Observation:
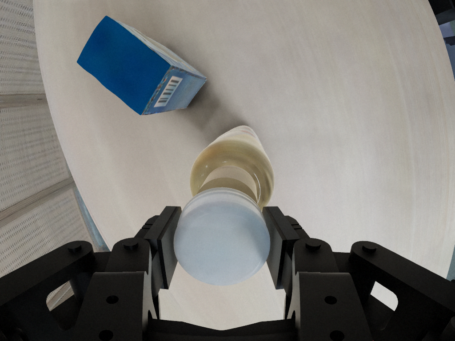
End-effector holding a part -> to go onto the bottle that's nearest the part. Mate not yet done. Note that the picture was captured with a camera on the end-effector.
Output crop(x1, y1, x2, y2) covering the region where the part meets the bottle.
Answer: crop(140, 140, 300, 300)
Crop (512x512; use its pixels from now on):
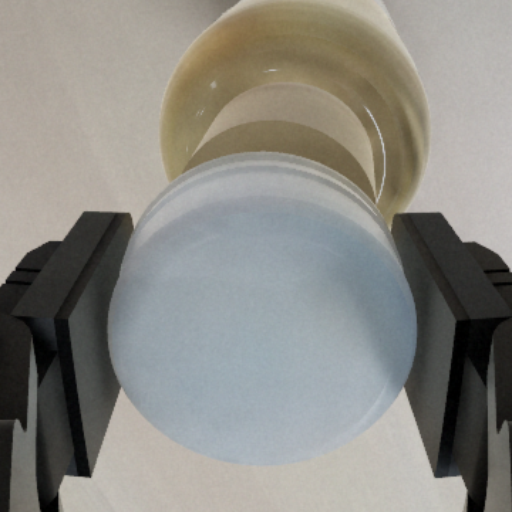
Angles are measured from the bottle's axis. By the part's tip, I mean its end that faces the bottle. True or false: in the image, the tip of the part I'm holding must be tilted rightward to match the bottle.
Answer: True
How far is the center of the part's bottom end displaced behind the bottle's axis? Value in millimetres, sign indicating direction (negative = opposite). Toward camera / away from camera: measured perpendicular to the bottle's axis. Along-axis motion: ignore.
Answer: +2.2
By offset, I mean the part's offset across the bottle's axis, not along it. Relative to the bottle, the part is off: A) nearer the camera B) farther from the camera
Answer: B
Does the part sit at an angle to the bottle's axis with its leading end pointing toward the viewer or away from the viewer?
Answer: away
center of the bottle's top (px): [274, 217]
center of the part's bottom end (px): [261, 282]
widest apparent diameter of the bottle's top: 205 px
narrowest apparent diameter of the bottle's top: 183 px
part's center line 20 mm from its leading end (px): [262, 351]
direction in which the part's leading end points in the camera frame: [-0.03, -0.19, 0.98]
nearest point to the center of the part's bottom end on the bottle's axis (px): [261, 269]
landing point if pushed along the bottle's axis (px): [274, 229]
